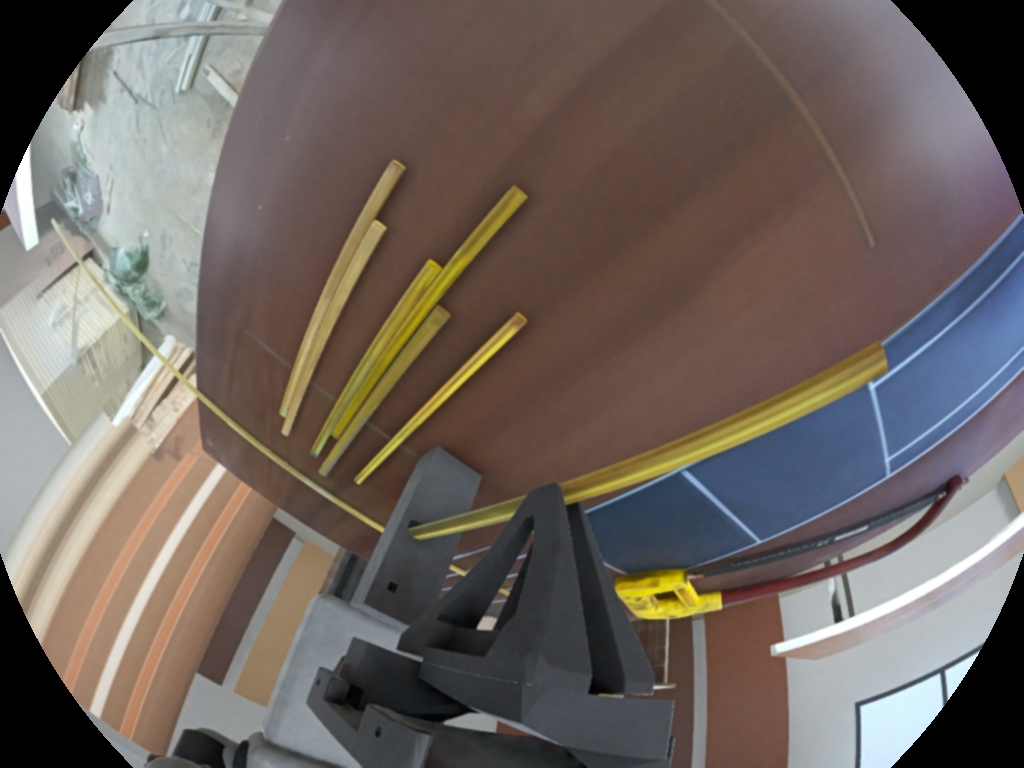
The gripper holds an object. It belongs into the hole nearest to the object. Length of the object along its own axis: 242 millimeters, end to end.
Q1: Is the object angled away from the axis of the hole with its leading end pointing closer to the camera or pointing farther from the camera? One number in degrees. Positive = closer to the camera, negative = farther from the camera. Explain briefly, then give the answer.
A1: If it were straight, the object would be seen about 29° from end-on
It's seen about 28° from end-on
Its tail end leans 29 - 28 = 1° closer to the camera, so its leading end points farther from the camera
Final answer: -1
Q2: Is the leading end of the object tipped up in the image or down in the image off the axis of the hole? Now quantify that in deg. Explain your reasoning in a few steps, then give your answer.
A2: Leading end at [415, 534]
50 mm back along its center line: [457, 524]
If it were straight, that would be at [455, 514]
The difference has a component of 9.6 px down in the image
At about 1.89 px/mm, that's 9.6 / 1.89 = 5.1 mm
Its tail end leans asin(5.1 / 50) = 6° that way, so its leading end points up in the image
Final answer: up, 6°
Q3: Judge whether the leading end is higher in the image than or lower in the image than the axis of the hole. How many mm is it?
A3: lower, 2.8 mm
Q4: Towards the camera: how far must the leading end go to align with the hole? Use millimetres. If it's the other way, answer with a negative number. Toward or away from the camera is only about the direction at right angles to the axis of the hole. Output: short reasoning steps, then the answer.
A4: Leading end at [415, 534], hole at [417, 527]
Gap along the axis ≈ 1.6 mm
Pushed straight in, it lands at [414, 534]
Its miss has a component of 6.4 px closer to the camera
Scale that way ≈ 1.34 px/mm
Offset = 6.4 / 1.34 = 4.8 mm
Final answer: -4.8
